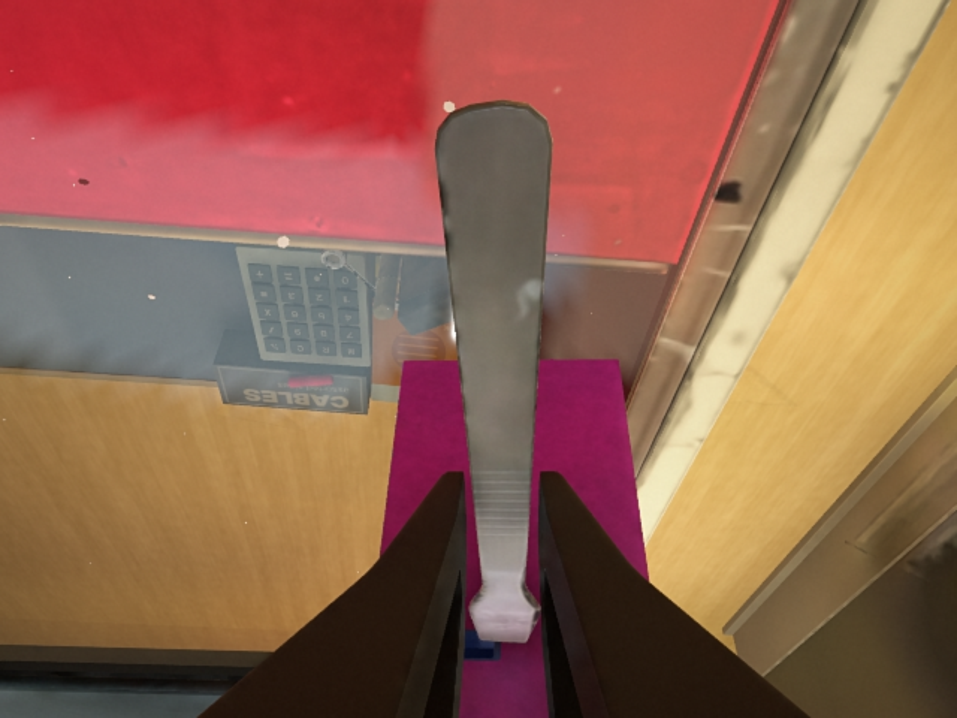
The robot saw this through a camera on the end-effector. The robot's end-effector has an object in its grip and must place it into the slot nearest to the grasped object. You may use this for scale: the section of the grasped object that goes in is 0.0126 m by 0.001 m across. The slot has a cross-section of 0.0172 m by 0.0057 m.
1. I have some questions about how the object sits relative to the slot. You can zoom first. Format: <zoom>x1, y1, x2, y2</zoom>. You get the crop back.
<zoom>330, 438, 610, 718</zoom>
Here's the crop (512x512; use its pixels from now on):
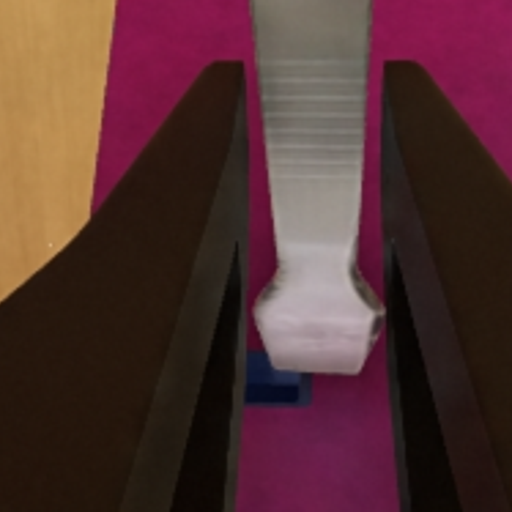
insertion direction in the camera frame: [0.04, 0.66, 0.75]
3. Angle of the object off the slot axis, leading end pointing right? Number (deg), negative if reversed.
0
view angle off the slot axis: 20 degrees
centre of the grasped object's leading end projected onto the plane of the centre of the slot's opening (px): (317, 379)
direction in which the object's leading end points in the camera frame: [0.04, 0.67, 0.74]
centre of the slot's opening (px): (226, 377)
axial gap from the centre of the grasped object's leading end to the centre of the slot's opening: 3 mm
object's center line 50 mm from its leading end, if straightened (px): (311, 159)
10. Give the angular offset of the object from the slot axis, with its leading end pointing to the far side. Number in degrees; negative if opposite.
-1
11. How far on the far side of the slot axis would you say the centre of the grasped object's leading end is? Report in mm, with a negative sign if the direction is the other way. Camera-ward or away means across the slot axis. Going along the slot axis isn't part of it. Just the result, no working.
-1
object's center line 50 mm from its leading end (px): (311, 152)
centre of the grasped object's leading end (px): (317, 371)
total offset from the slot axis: 11 mm
